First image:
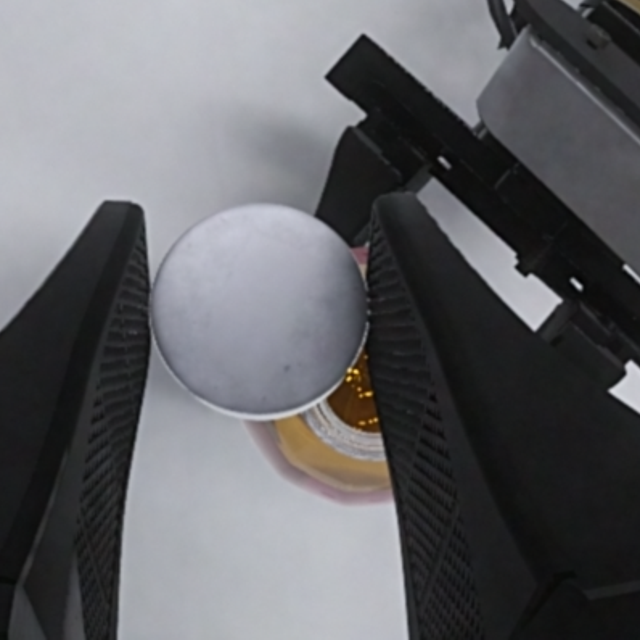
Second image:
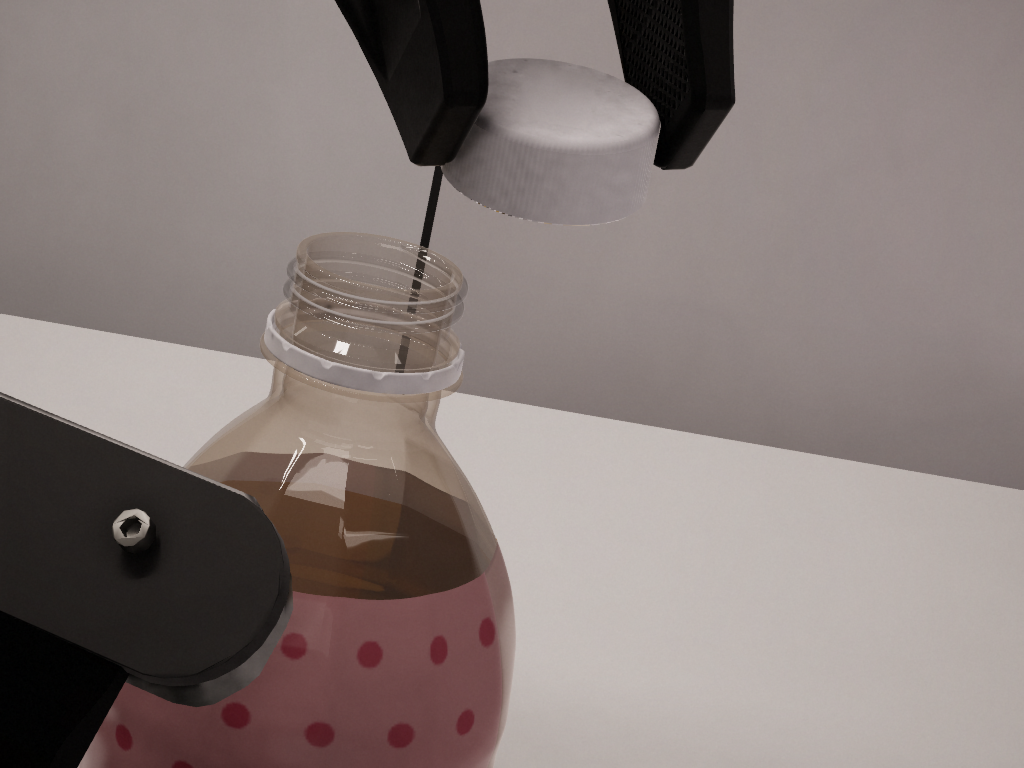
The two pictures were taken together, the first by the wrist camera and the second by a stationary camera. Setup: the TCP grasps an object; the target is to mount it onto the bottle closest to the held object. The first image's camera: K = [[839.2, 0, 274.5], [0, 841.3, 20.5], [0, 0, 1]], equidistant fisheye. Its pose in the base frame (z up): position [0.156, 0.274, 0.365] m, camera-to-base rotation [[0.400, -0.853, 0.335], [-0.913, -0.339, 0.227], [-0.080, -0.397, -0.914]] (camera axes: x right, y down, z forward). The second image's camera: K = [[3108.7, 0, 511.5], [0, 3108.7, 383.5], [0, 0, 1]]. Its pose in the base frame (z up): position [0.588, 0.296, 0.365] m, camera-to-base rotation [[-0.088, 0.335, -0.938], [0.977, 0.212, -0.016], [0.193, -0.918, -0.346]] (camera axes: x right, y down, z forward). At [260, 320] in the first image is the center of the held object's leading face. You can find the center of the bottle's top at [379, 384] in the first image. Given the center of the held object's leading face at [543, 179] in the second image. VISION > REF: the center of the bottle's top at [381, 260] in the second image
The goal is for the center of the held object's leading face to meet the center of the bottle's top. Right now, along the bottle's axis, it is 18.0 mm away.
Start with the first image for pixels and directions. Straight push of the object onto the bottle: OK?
Not yet. Swing the object's rear end 4 degrees left and 7 degrees down in the image, pivoting on its leading end. Shift the object 18.2 mm right and 10.3 mm down in the image. Then push it straight on.

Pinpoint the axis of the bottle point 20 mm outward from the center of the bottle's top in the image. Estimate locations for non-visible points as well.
[384, 387]

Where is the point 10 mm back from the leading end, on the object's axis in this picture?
[259, 308]

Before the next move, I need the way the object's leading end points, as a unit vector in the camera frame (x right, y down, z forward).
[0.00, 0.50, 0.86]

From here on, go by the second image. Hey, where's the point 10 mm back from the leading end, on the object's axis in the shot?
[554, 116]

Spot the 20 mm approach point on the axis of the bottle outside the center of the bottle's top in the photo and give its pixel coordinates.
[406, 131]

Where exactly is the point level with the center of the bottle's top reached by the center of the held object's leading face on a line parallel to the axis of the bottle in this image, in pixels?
[519, 295]

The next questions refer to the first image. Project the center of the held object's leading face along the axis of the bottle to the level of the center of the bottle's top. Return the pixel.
[270, 326]
